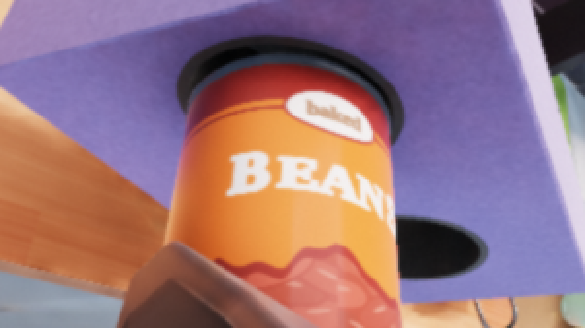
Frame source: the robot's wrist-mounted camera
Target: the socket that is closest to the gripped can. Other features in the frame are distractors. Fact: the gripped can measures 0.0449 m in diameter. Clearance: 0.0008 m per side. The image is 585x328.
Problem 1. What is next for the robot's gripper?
Swing the gripped can's tail end 5° left and 8° to the far side, pivoting on its leading end. Then push it straight in.
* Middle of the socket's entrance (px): (291, 112)
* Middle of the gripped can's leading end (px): (289, 126)
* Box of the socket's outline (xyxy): [188, 44, 393, 165]
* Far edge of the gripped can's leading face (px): (280, 184)
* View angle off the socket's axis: 56°
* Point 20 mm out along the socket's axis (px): (278, 189)
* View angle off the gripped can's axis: 49°
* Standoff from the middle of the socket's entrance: 4.0 mm
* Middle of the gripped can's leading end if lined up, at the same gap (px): (289, 127)
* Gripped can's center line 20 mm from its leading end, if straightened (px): (276, 205)
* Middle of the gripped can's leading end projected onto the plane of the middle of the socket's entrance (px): (291, 111)
